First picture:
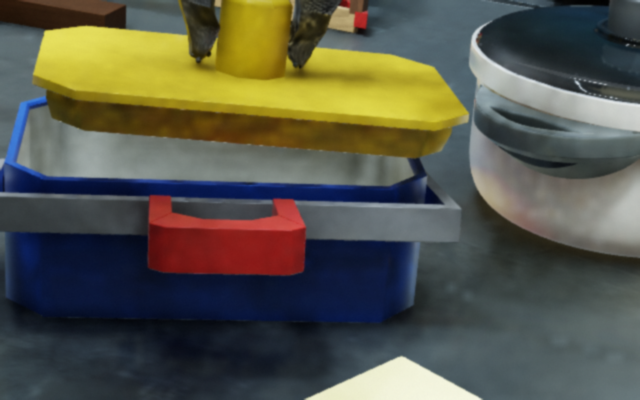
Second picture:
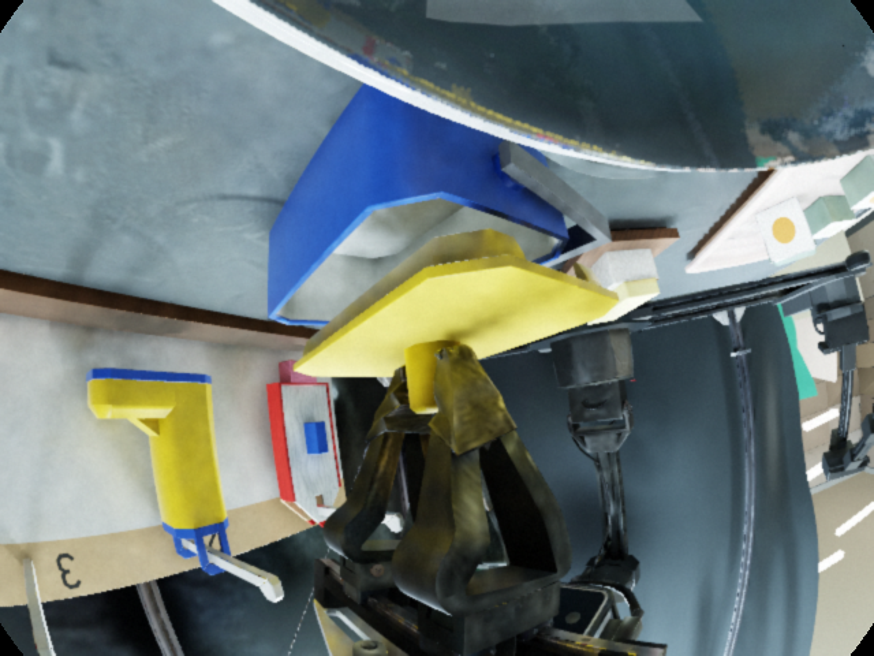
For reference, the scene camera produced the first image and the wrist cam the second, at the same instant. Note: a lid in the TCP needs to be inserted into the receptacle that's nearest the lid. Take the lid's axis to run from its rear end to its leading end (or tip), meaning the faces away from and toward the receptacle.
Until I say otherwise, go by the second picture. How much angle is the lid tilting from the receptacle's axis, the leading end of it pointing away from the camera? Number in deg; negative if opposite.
5
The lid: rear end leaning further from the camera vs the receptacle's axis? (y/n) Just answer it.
No
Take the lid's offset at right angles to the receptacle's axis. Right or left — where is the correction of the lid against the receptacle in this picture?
Left
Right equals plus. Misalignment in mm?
12 mm
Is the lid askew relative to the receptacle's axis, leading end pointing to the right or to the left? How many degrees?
Right, 1°
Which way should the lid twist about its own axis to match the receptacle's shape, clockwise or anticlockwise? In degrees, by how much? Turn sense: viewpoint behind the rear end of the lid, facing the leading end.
Clockwise, 1°
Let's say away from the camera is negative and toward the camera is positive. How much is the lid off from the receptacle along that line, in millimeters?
+1 mm
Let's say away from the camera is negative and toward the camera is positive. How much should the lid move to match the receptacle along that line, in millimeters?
-1 mm
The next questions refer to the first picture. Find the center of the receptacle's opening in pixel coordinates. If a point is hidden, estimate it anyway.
[216, 137]
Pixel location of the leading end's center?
[244, 112]
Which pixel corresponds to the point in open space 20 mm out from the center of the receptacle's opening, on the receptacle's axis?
[219, 74]
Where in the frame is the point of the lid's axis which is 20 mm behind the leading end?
[252, 47]
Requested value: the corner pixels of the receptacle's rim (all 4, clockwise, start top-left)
[30, 93], [388, 105], [424, 187], [9, 174]
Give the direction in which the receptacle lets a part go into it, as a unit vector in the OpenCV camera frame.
[-0.07, 0.92, 0.38]
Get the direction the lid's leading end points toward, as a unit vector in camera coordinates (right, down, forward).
[-0.12, 0.94, 0.32]
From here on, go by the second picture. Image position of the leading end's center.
[429, 313]
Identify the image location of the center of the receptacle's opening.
[395, 288]
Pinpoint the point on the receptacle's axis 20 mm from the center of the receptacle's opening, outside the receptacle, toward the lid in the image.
[400, 340]
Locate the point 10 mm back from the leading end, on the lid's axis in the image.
[432, 339]
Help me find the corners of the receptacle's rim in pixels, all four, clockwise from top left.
[400, 187], [577, 247], [394, 326], [268, 322]
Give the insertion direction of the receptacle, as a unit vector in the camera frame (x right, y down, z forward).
[-0.13, -0.97, 0.19]
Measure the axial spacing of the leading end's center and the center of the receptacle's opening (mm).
11 mm
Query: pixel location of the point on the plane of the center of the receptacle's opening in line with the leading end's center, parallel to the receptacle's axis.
[425, 284]
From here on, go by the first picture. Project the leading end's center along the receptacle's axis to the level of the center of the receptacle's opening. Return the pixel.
[242, 148]
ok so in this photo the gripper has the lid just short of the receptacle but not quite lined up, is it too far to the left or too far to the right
too far to the right
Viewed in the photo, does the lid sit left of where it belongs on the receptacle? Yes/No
No
